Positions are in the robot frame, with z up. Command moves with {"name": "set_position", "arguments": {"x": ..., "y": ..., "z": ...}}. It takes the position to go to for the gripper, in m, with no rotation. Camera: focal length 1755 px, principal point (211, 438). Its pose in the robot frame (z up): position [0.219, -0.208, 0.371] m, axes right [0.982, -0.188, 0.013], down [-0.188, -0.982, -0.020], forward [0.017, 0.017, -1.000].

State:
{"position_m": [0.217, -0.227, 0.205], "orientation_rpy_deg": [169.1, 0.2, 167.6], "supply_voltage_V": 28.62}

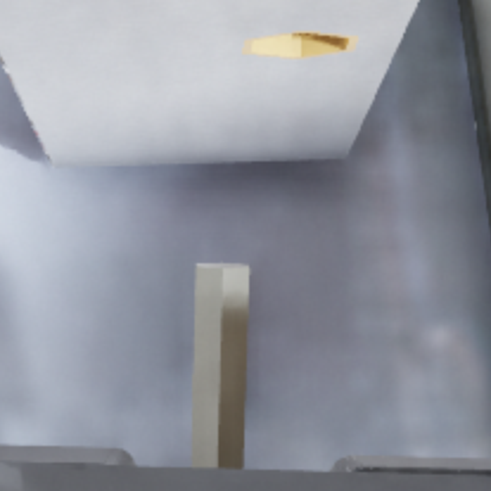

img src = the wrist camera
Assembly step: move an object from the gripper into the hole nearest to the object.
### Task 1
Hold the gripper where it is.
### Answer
{"name": "set_position", "arguments": {"x": 0.217, "y": -0.227, "z": 0.205}}
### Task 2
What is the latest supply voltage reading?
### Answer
28.62 V
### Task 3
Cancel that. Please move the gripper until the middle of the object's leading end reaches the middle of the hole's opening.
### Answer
{"name": "set_position", "arguments": {"x": 0.227, "y": -0.210, "z": 0.207}}
